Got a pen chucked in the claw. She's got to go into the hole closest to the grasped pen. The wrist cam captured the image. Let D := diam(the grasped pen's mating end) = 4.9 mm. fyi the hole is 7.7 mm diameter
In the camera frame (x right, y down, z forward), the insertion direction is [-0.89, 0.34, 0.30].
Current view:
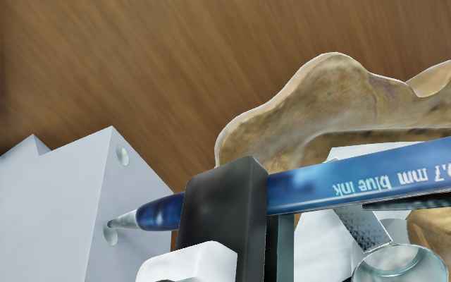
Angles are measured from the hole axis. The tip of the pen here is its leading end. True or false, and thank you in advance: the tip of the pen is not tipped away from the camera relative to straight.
False
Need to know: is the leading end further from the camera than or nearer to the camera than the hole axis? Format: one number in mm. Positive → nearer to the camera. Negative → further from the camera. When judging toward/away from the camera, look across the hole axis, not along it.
0
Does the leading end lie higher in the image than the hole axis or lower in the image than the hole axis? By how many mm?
3 mm higher
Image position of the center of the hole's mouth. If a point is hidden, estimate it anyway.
(110, 233)
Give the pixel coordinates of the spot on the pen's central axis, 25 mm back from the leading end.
(163, 215)
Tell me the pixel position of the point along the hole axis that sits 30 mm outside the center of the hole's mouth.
(192, 205)
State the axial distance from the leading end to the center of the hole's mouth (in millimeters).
0
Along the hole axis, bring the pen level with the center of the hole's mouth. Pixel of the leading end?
(107, 225)
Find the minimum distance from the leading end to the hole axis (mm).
3
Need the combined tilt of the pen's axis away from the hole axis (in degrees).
20
